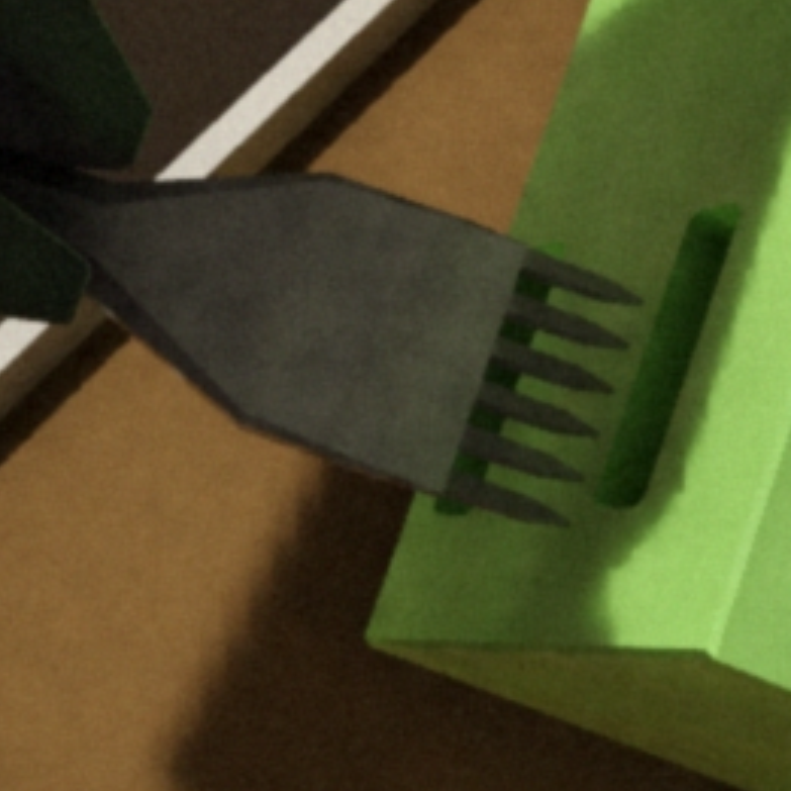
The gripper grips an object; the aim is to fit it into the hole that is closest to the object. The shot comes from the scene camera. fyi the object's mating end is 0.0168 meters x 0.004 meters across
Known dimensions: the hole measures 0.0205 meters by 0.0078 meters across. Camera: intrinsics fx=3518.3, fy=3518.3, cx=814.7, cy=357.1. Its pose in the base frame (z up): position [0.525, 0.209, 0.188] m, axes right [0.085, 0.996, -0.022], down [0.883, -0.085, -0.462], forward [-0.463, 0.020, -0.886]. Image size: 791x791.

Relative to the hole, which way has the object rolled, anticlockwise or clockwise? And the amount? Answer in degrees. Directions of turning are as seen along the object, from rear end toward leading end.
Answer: clockwise, 3 degrees
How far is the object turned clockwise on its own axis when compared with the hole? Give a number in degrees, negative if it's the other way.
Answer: 3
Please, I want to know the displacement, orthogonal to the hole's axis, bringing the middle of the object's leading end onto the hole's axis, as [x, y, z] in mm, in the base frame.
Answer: [-4.7, 1.7, 0.7]
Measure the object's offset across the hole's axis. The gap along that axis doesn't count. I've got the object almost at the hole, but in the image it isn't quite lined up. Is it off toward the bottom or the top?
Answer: bottom
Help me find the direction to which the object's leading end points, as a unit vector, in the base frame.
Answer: [0.32, 0.91, -0.28]
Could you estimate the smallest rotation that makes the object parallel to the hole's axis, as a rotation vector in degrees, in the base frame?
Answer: [-16, 7, 4]
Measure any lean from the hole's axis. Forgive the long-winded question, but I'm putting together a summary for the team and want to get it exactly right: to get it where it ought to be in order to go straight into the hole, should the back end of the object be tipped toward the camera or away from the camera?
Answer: Toward
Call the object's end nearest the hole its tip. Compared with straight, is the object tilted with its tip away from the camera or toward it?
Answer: It's tilted with its tip toward the camera.
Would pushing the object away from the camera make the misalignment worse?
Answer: No
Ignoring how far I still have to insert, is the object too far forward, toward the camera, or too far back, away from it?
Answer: It's too far forward.
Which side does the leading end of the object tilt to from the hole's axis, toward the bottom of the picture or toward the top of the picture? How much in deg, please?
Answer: up, 4 degrees
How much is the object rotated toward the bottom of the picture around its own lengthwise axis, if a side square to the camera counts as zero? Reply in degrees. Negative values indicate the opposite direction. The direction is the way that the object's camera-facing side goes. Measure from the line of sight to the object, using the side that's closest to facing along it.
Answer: -8
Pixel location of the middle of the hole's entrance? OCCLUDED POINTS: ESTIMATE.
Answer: [667, 355]
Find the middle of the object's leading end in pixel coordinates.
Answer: [606, 413]
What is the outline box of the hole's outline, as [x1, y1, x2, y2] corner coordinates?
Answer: [590, 200, 745, 509]
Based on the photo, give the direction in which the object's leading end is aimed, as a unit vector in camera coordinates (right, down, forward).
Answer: [0.94, 0.33, 0.12]
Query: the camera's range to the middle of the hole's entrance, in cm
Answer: 22.2 cm
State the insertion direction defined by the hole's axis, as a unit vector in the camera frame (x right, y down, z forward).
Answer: [0.83, 0.37, 0.41]
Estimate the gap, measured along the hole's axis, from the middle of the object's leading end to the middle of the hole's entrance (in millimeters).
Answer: 2.9 mm
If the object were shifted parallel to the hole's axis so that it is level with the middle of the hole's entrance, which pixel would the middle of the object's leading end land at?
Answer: [645, 430]
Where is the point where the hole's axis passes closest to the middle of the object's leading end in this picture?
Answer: [628, 338]
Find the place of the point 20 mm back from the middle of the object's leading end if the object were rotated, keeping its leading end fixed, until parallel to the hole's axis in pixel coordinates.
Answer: [320, 290]
